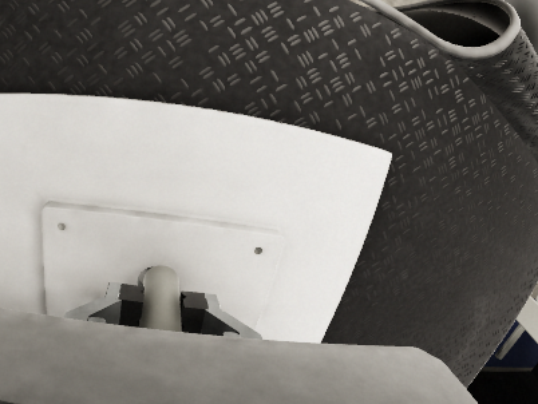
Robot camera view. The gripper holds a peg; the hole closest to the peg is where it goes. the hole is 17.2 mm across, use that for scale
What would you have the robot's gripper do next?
Shift the peg 2.6 mm left and 3.4 mm farther from the camera. Then guide it straight in.
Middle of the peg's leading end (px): [161, 280]
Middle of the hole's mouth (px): [155, 282]
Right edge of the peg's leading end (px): [178, 280]
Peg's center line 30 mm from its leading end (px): [160, 319]
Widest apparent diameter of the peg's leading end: 35 px
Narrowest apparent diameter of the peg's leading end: 30 px
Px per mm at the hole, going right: 2.1
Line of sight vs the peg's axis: 32 degrees
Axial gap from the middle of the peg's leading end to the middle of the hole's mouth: 2.7 mm
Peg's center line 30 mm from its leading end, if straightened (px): [159, 320]
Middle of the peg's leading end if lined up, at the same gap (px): [155, 285]
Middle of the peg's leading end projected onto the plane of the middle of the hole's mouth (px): [161, 276]
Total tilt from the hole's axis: 1 degree
